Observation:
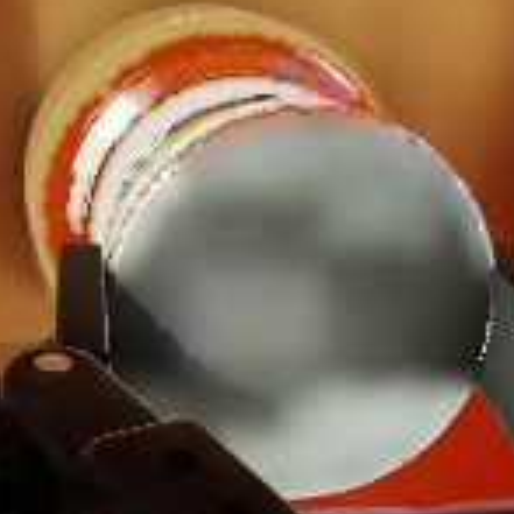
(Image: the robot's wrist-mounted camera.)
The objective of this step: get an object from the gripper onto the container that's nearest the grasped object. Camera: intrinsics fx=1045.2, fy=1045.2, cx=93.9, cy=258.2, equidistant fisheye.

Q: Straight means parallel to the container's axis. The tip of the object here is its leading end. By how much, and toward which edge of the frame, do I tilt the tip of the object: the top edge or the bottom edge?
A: 8° toward the top edge
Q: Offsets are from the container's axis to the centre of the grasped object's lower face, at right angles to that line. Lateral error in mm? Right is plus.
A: -2.1 mm
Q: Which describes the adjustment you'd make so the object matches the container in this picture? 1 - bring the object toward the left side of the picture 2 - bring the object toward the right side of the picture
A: 2
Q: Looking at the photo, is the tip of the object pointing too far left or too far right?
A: It's pointing too far right.
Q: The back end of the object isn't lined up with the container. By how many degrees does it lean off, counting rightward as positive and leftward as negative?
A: -8°
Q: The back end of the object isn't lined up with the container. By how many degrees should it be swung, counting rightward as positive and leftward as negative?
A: +8°
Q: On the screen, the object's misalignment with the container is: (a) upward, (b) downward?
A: (a) upward
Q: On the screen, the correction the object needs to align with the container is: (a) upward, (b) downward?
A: (b) downward
